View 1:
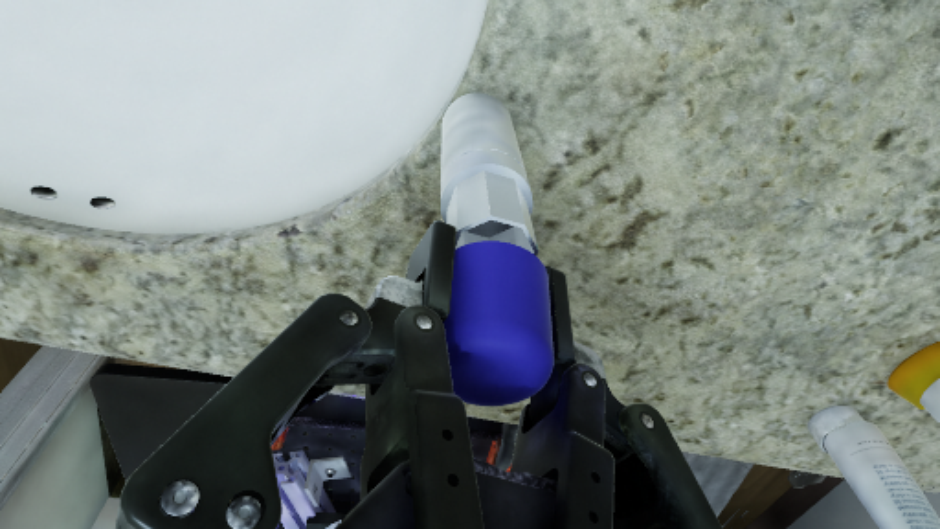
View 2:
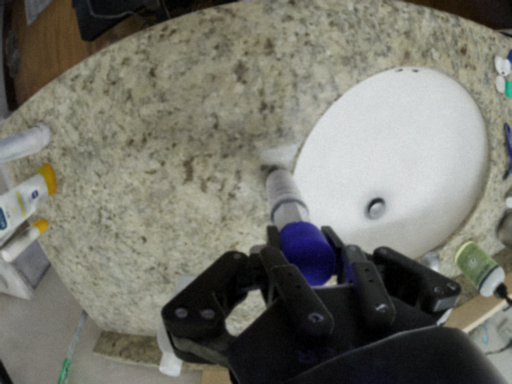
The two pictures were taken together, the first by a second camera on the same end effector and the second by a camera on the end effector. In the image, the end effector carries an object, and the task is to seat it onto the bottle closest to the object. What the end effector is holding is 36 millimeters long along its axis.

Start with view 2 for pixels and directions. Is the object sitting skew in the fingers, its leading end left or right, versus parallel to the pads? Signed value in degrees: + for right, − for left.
1

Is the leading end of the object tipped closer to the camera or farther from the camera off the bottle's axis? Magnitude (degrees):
11 degrees farther

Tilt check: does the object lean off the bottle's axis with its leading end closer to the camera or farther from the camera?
Farther

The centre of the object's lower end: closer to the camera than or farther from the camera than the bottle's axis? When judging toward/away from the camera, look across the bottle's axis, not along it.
Closer

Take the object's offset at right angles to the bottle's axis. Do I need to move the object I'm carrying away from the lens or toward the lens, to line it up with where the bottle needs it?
I need to move it away from the lens.
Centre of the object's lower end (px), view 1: [490, 282]
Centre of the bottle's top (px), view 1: [493, 255]
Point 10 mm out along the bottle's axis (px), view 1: [495, 273]
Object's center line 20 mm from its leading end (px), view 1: [489, 333]
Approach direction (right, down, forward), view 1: [-0.03, -0.58, 0.81]
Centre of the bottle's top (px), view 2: [296, 237]
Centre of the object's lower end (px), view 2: [299, 245]
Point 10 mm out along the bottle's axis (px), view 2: [298, 245]
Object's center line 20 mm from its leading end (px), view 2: [305, 258]
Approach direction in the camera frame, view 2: [-0.02, -0.39, 0.92]
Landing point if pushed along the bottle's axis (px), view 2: [296, 235]
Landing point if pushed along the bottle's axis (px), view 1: [488, 259]

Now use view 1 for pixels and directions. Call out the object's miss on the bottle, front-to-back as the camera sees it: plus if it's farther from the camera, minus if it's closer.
+2 mm

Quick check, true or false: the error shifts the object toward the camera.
False
